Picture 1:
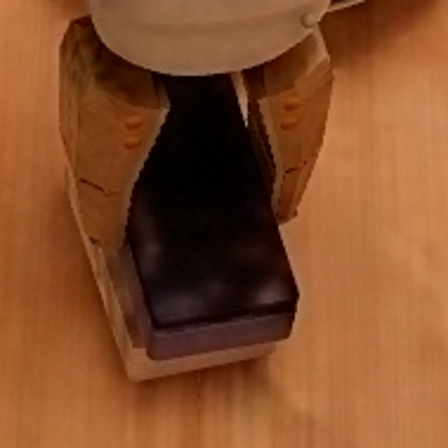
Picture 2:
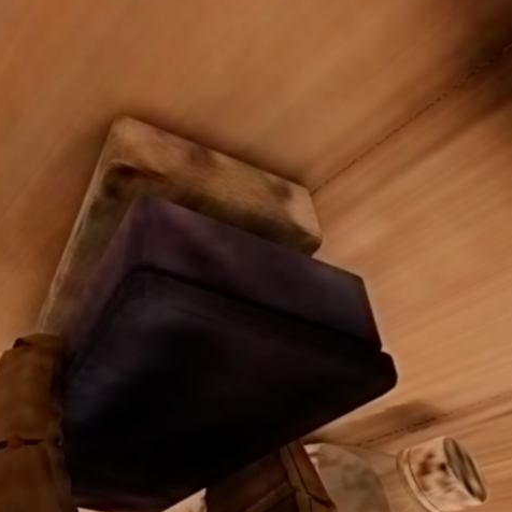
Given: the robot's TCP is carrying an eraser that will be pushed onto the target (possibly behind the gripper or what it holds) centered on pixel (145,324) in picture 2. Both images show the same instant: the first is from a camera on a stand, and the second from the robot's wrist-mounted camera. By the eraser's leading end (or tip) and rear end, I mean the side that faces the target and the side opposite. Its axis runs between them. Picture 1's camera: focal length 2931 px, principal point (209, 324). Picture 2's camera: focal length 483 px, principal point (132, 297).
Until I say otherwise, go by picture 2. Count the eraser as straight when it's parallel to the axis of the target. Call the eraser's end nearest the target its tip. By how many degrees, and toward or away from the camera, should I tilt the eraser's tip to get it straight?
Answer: 4 degrees, away from the camera.
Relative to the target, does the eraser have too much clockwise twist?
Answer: Yes.
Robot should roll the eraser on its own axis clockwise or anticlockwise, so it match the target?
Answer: anticlockwise
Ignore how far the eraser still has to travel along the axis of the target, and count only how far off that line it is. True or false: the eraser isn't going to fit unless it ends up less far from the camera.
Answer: True
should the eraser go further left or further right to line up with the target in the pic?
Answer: further left
